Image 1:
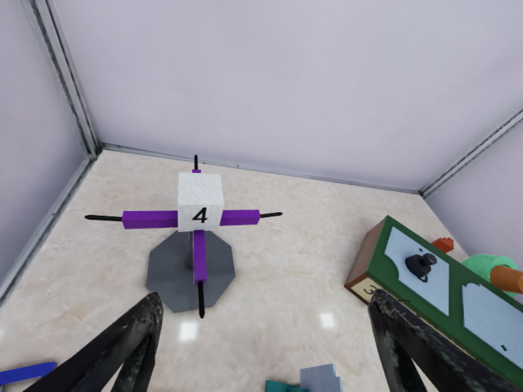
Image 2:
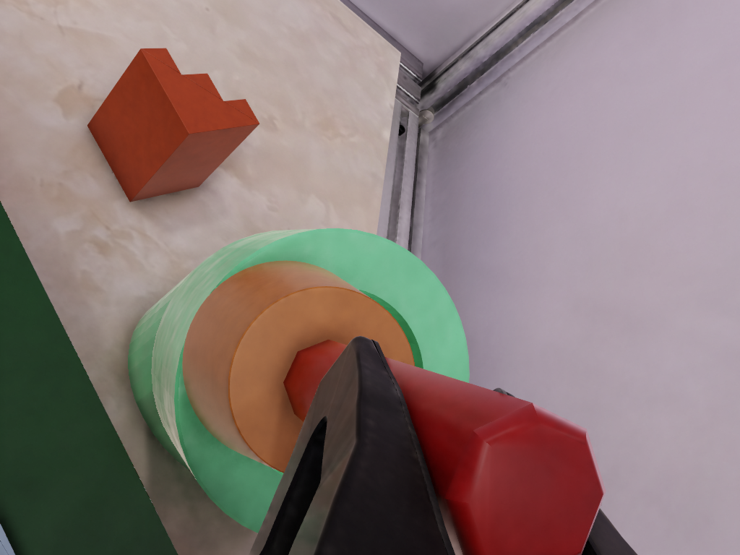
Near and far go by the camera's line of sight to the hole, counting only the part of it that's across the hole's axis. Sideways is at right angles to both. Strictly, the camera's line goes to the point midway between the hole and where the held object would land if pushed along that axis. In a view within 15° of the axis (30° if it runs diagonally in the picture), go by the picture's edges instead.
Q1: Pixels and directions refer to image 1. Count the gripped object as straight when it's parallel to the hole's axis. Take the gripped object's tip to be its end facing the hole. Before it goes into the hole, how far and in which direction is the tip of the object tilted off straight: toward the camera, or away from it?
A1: 8° away from the camera
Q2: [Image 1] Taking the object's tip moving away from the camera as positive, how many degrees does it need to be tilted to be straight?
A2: -8°
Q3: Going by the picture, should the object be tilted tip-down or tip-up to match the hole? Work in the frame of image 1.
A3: tip-down
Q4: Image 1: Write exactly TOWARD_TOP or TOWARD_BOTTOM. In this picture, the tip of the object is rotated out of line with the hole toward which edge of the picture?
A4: TOWARD_TOP
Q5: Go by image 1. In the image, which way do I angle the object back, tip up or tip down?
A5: Tip down
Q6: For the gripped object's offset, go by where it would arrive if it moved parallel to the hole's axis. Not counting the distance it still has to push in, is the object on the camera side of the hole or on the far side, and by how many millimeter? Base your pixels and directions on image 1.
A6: On the camera side, 22.1 mm.
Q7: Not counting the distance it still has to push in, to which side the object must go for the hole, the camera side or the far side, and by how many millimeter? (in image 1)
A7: To the far side, 22.1 mm.
